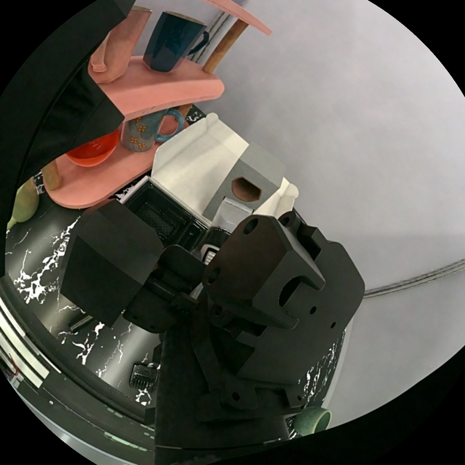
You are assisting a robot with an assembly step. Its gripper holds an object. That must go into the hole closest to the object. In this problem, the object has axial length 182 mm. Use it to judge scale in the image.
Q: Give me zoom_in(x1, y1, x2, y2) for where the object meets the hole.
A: zoom_in(140, 170, 310, 340)
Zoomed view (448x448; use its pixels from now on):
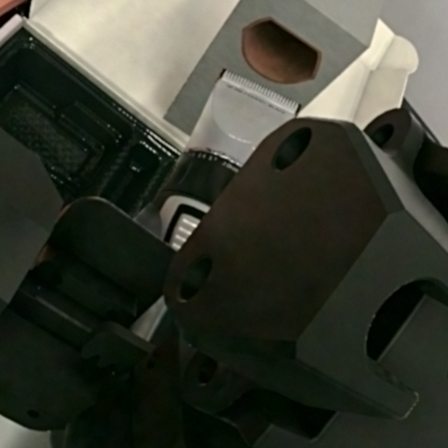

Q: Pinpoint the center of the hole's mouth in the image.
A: (279, 53)

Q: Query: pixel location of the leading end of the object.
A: (263, 85)

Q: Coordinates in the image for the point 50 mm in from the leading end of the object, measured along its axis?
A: (223, 165)

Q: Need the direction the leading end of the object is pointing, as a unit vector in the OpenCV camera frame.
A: [0.36, -0.77, 0.53]

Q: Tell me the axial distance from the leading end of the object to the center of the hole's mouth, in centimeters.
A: 3.19 cm

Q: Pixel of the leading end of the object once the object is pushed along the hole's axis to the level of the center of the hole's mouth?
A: (282, 47)

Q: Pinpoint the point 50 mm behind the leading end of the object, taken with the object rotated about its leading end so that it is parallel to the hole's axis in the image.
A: (223, 161)

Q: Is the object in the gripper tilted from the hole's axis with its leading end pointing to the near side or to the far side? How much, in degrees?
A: Near side, 3°

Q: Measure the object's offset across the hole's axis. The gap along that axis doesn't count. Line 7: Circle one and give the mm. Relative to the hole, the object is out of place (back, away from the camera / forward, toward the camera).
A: Forward, toward the camera, 4.6 mm

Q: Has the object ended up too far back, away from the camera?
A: No

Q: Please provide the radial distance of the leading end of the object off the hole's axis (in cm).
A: 0.46 cm
